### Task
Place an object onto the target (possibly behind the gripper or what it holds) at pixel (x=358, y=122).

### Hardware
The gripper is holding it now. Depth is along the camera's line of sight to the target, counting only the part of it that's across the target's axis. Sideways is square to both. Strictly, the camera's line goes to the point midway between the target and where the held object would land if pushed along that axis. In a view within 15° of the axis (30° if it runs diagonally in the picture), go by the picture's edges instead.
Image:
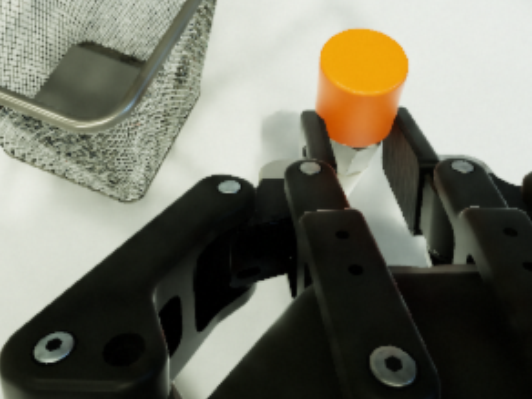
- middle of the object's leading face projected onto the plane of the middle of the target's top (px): (350, 121)
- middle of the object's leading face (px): (354, 114)
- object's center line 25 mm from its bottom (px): (363, 62)
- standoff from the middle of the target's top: 4.9 mm
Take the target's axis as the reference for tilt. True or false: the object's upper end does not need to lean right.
false
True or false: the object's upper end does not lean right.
true
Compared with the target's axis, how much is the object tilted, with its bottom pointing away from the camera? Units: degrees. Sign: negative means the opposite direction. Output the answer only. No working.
-5
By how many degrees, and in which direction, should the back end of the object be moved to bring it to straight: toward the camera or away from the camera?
5°, toward the camera
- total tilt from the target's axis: 10 degrees
